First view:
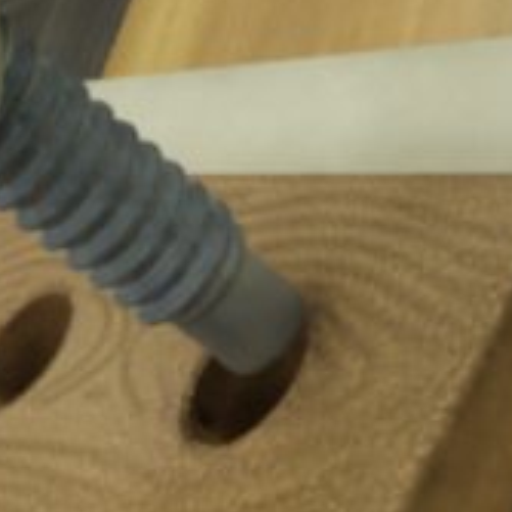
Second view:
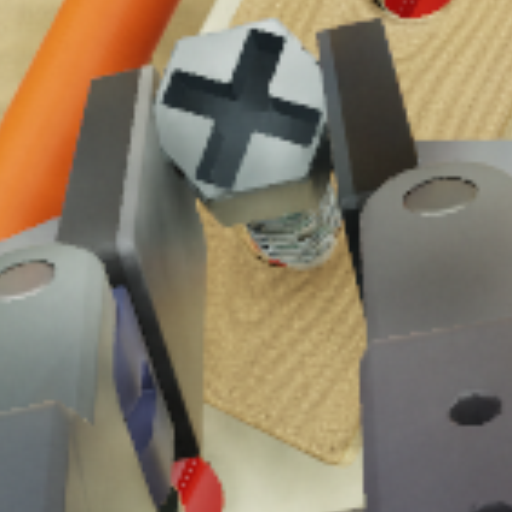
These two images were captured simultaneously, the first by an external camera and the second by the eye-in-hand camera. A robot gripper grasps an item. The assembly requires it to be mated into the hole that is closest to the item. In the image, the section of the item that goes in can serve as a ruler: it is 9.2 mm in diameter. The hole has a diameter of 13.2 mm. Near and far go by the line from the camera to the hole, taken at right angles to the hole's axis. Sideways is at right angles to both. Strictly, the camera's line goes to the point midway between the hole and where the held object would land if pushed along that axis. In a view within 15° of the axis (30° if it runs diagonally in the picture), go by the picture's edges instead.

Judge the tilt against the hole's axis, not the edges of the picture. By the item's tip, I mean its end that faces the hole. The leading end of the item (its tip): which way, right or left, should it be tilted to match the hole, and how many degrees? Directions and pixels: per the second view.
Right, 4°
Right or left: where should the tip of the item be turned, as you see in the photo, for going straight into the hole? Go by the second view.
right
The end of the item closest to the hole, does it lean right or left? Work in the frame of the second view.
It leans left.
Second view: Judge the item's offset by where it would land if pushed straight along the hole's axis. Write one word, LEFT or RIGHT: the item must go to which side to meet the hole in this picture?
LEFT
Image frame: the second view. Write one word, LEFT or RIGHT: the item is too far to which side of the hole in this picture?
RIGHT
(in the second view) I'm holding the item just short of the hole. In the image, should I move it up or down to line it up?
up
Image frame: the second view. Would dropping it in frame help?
No
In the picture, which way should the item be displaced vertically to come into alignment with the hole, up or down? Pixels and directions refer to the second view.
Up
